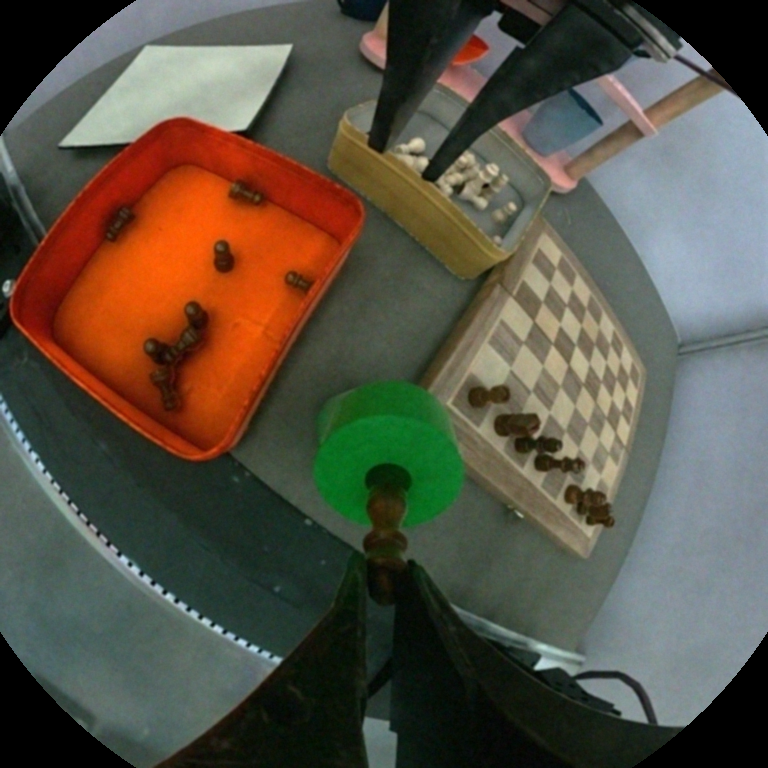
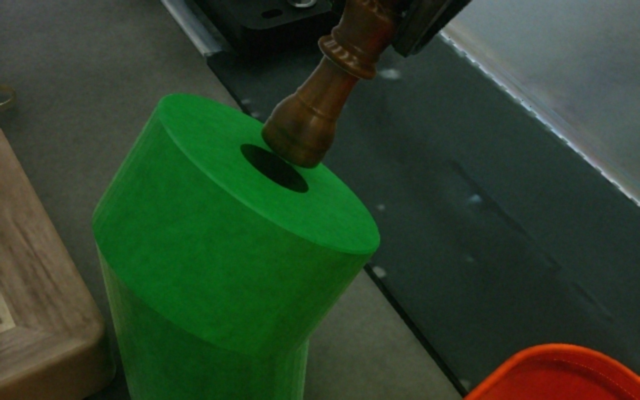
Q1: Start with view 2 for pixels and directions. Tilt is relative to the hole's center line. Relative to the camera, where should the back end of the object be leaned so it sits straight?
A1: Away from the camera
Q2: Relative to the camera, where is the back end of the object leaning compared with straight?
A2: Toward the camera
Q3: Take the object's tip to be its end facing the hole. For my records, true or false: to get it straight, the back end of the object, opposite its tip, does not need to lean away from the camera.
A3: False
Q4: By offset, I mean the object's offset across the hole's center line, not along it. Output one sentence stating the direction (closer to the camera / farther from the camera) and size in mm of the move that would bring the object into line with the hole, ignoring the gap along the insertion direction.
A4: Move it 5.4 mm closer to the camera.
